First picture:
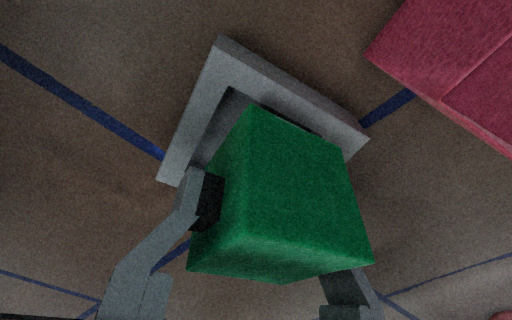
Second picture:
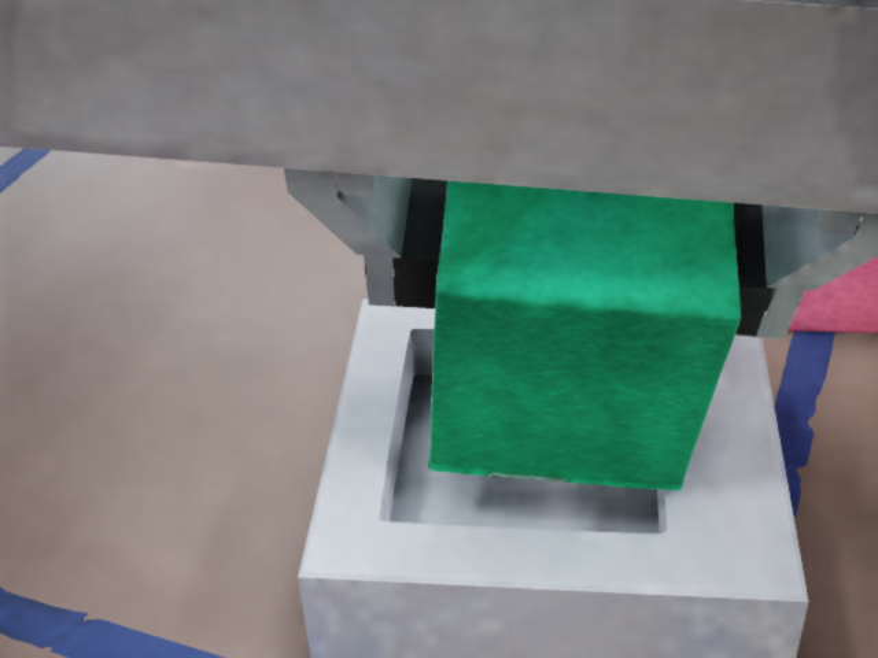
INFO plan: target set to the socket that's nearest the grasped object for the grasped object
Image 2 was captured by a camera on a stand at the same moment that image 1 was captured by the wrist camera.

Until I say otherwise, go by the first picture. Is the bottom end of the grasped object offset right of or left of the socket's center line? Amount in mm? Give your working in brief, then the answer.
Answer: Leading end at [266, 160], socket at [249, 155]
Gap along the axis ≈ 8.0 mm
Pushed straight in, it lands at [265, 150]
Its miss has a component of 16.5 px right
Scale that way ≈ 1.94 px/mm
Offset = 16.5 / 1.94 = 8.5 mm
Answer: right, 8.5 mm
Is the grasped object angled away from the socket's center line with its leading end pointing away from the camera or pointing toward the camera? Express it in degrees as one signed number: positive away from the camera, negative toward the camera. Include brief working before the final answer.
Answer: If it were straight, the grasped object would be seen about 38° from end-on
It's seen about 51° from end-on
Its back end leans 51 - 38 = 13° away from the camera, so its leading end points toward the camera
Answer: -13
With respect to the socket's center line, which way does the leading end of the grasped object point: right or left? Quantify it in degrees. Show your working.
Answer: Leading end at [266, 160]
50 mm back along its center line: [264, 270]
If it were straight, that would be at [275, 256]
The difference has a component of 11.2 px left
At about 2.99 px/mm, that's 11.2 / 2.99 = 3.7 mm
Its back end leans asin(3.7 / 50) = 4° that way, so its leading end points right
Answer: right, 4°
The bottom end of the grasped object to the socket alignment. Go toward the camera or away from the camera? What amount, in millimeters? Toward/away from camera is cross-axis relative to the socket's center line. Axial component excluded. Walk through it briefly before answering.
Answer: The first picture: leading end at [266, 160], socket at [249, 155]
The second picture: leading end at [558, 368], socket at [527, 421]
Let g be the gap along the axis, d the offset away from the first picture's camera, and s the offset to the right in the first picture
s ≈ 8.5 mm
In the first picture it looks 2.2 mm out along the axis: 0.6 g + 0.8 d - 0.05 s = 2.2
In the second picture it looks 10.4 mm out along the axis: 0.74 g - 0.58 d + 0.35 s = 10.4
Solving: g = 7.9 mm, d = -2.7 mm
Answer: away, 2.7 mm
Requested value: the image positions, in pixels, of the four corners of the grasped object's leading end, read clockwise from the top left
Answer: [250, 101], [341, 148], [276, 196], [202, 170]
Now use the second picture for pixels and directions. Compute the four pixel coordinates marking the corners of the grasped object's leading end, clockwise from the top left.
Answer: [450, 260], [676, 276], [683, 491], [425, 471]
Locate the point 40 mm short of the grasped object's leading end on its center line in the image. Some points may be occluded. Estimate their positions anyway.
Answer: [575, 227]
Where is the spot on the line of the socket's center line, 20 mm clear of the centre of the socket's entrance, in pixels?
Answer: [527, 341]
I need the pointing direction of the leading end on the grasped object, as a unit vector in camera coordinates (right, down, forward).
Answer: [0.00, 0.62, 0.78]
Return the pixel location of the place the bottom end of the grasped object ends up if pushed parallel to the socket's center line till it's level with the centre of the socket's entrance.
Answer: [557, 398]
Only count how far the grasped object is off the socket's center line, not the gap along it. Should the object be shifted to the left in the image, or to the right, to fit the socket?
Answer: It should be shifted to the left.
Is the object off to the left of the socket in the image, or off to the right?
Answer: It's off to the right.
